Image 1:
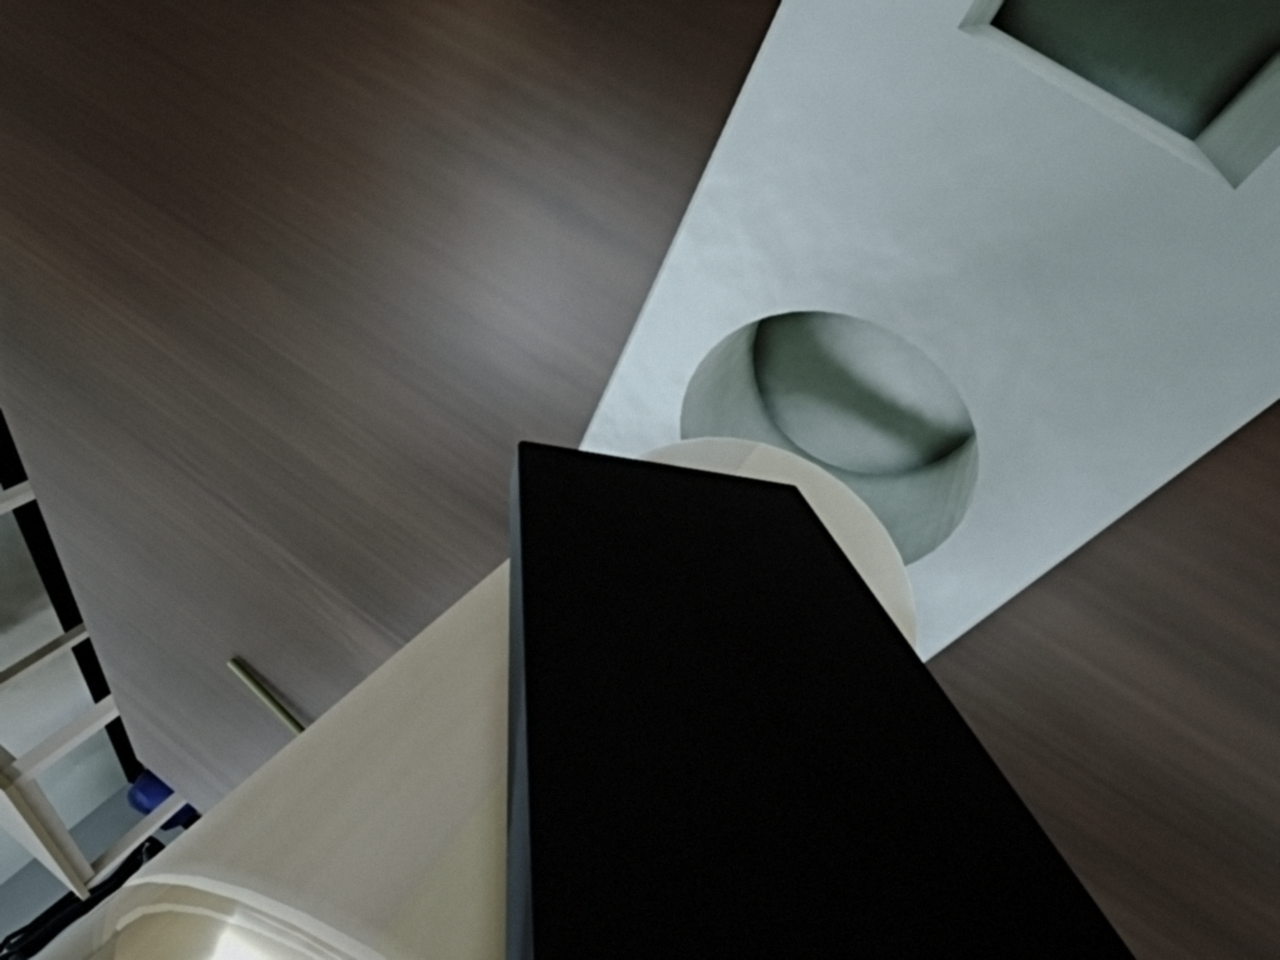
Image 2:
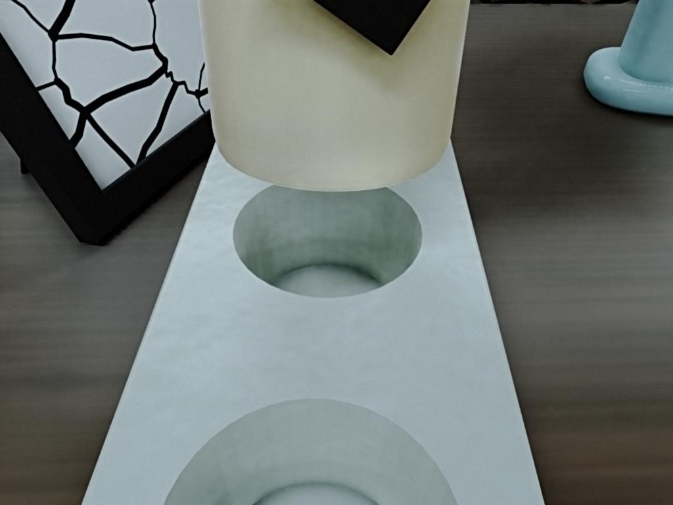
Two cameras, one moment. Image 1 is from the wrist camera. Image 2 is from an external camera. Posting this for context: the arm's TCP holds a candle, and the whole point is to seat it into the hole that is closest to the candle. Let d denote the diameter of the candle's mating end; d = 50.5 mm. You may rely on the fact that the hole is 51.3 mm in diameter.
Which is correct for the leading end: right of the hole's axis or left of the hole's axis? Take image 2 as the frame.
Right
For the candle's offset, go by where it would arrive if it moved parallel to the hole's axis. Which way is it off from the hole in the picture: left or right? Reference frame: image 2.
Right
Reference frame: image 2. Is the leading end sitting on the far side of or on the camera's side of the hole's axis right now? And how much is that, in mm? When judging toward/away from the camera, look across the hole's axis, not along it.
7.7 mm to the camera's side
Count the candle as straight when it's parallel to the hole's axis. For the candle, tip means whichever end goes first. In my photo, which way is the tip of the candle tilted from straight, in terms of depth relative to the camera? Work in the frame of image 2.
Toward the camera
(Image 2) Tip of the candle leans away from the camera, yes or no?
No
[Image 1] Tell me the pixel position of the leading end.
(734, 593)
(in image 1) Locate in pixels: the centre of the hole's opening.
(814, 456)
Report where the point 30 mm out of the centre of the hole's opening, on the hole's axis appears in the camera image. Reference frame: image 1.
(755, 555)
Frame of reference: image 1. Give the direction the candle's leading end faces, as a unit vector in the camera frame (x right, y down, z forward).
[0.40, -0.37, 0.84]
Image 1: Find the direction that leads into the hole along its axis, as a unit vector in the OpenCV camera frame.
[0.47, -0.49, 0.74]
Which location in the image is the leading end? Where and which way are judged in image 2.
(331, 144)
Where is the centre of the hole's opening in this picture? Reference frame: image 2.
(327, 227)
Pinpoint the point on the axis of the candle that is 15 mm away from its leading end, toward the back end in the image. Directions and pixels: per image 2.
(332, 74)
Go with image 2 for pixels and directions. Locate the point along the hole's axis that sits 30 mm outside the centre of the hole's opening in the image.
(328, 129)
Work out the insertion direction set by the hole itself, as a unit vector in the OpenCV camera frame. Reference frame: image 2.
[-0.01, 0.73, 0.68]
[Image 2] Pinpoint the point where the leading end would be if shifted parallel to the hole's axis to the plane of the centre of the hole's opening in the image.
(331, 246)
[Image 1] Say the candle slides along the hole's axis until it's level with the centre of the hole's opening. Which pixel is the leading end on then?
(797, 488)
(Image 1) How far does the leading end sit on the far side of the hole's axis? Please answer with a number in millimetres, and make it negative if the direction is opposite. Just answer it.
7.7
